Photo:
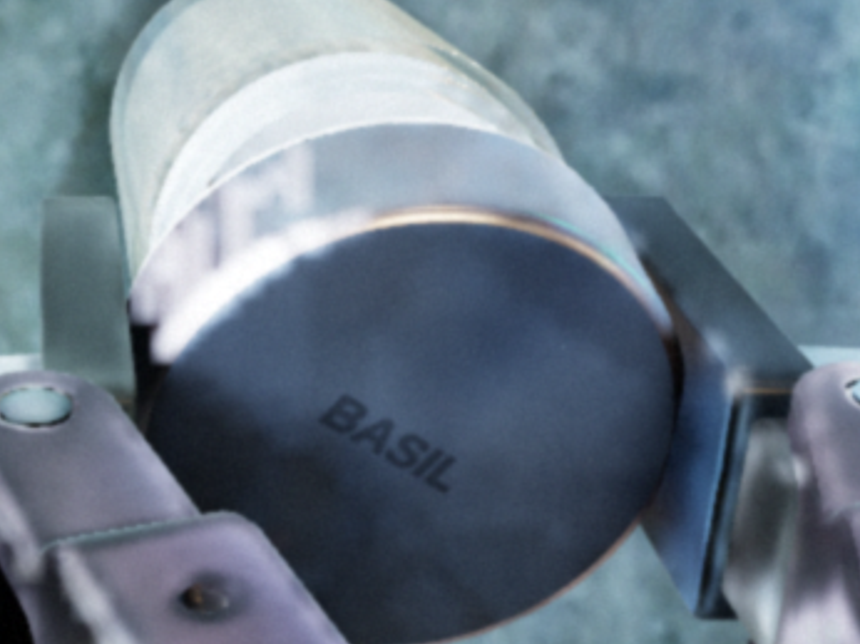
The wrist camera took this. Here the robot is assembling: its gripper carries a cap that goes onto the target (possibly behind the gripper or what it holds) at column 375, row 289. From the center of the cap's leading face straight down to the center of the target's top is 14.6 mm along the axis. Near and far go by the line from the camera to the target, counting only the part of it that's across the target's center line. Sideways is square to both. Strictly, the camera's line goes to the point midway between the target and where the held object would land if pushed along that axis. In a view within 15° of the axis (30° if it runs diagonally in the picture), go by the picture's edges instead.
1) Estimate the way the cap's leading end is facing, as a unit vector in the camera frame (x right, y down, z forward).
[-0.09, -0.51, 0.85]

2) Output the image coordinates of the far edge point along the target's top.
[473, 468]

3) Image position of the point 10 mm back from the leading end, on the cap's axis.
[403, 419]

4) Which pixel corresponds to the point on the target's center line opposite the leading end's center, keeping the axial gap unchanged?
[403, 338]

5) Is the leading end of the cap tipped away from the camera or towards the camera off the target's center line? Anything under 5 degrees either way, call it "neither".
Towards

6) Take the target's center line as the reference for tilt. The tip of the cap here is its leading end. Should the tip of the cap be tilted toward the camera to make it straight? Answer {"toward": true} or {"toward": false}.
{"toward": false}

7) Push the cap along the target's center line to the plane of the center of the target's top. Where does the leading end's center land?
[351, 297]

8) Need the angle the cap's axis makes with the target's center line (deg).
18 degrees
